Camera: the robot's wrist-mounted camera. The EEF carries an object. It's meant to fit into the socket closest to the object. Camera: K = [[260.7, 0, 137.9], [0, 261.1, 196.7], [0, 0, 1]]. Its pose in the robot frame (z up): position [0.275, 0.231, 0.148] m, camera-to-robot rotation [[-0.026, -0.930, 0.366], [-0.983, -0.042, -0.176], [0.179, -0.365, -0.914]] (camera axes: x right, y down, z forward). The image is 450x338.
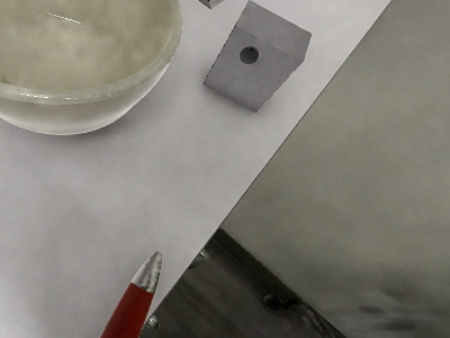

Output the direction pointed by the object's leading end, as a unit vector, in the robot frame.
[0.88, -0.43, 0.21]
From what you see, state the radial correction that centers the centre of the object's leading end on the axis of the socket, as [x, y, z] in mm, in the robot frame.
[-0.6, -1.1, -9.0]
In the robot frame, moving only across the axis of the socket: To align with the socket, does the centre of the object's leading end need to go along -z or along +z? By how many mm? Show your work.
Move right ≈ -0.1 mm, along [-0.47, -0.87, 0.15]
Move farther from the camera ≈ 9.1 mm, along [-0.07, -0.14, -0.99]
z: -0.1 × 0.15 + 9.1 × -0.99 = -9.0 mm
Final answer: 9.0 mm -z
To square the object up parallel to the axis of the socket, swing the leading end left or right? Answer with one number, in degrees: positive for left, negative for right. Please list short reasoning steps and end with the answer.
Leading end at (158, 252)
20 mm back along its center line: (136, 300)
If it were straight, that would be at (136, 301)
The difference has a component of 0.2 px left
At about 2.71 px/mm, that's 0.2 / 2.71 = 0.1 mm
Its tail end leans asin(0.1 / 20) = 0° that way
Final answer: 0
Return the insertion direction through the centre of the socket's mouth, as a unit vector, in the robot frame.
[0.88, -0.47, 0.00]
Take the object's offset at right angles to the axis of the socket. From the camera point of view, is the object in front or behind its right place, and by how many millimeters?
In front, 9.1 mm
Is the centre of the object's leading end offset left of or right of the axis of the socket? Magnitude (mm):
0.1 mm right
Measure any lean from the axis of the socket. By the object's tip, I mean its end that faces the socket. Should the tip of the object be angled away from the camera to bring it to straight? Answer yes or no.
yes
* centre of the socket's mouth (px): (249, 55)
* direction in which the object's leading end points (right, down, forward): [0.44, -0.87, 0.20]
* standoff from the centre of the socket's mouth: 149.1 mm
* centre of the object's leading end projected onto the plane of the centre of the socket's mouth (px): (255, 42)
